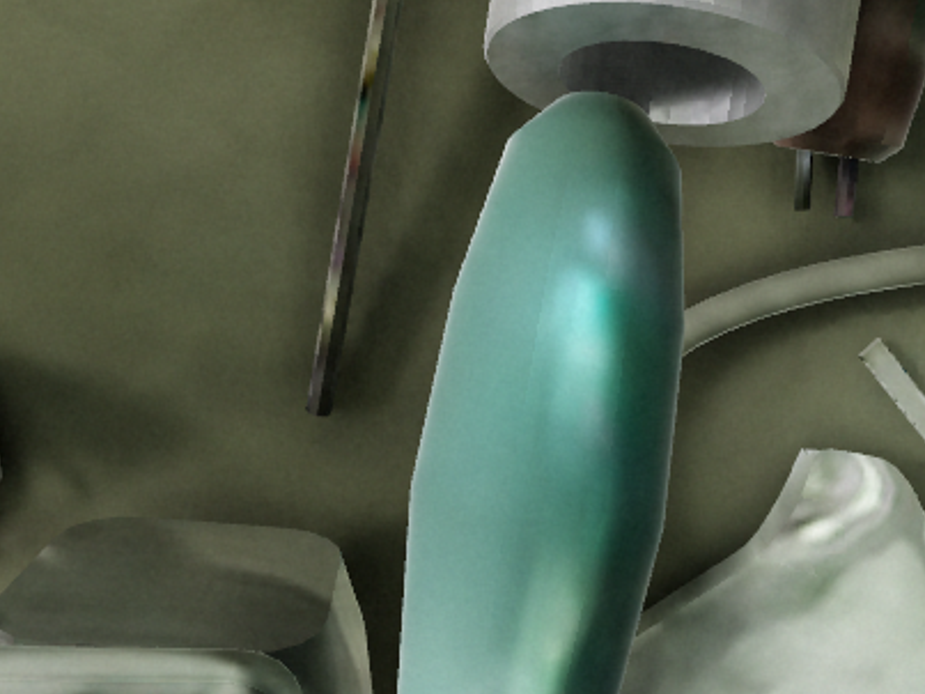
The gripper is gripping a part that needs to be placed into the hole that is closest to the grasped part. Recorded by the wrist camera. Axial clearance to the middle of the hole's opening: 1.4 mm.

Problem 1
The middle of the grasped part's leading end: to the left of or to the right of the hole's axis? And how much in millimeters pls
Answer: left, 6.0 mm
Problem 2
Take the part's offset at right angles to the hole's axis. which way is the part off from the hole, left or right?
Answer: left
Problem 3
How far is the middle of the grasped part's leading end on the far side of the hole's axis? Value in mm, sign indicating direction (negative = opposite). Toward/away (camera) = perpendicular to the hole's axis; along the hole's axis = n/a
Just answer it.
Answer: 5.8
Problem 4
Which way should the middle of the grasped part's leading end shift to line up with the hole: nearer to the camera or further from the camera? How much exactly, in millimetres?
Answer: nearer, 5.8 mm
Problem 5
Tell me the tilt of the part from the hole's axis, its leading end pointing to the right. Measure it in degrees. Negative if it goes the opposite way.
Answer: 1
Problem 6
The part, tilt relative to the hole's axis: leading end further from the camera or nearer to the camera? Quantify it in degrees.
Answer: further, 10 deg
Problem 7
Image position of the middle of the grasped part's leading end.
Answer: (606, 109)
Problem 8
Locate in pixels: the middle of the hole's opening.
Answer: (660, 87)
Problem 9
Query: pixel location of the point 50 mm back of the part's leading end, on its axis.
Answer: (532, 511)
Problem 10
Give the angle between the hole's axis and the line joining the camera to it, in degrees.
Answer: 69 deg
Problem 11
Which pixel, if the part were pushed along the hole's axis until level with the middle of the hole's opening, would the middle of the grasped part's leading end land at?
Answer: (608, 97)
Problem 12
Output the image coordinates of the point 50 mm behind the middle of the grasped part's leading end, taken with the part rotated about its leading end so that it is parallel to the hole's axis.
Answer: (544, 511)
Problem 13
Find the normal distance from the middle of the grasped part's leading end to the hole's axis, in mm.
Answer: 8.3 mm
